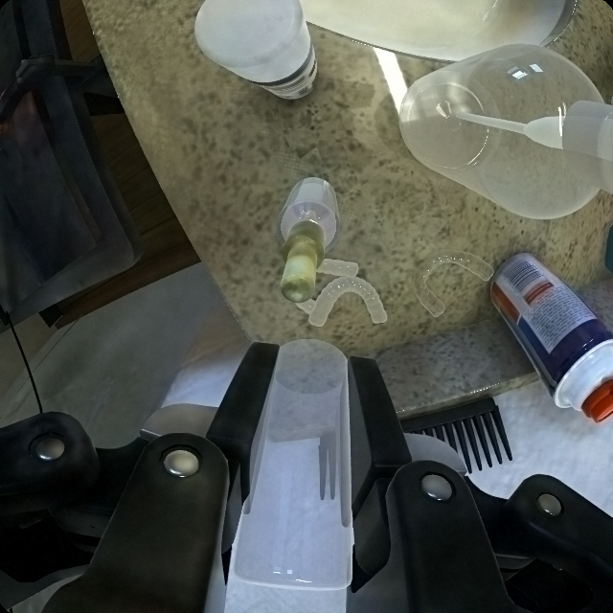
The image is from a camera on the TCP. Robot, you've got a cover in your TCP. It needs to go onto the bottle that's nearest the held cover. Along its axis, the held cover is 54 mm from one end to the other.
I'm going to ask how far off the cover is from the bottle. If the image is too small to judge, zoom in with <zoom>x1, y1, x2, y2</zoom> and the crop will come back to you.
<zoom>190, 210, 500, 520</zoom>
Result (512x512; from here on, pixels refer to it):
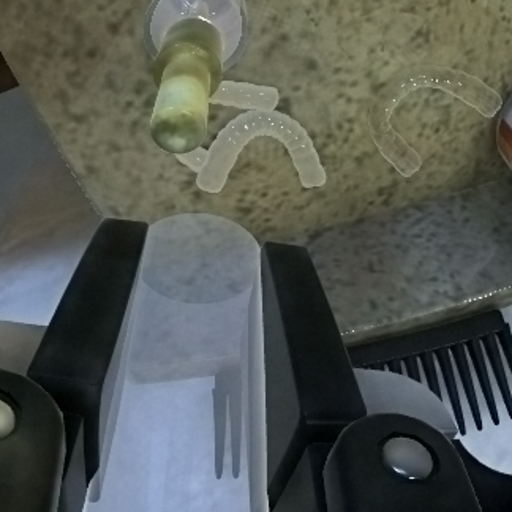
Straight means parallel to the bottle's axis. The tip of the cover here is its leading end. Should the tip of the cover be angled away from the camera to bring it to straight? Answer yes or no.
no
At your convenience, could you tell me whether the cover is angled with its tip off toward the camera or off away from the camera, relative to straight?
Away
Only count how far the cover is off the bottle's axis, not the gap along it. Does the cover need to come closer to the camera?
Yes.
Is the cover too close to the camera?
No.
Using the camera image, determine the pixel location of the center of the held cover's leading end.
[197, 262]
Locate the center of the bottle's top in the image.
[177, 132]
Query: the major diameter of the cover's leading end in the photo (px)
130 px
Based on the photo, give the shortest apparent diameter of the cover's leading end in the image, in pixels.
90 px
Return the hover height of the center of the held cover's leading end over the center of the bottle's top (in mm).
31.4 mm
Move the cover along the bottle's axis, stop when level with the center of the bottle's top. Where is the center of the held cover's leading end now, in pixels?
[206, 154]
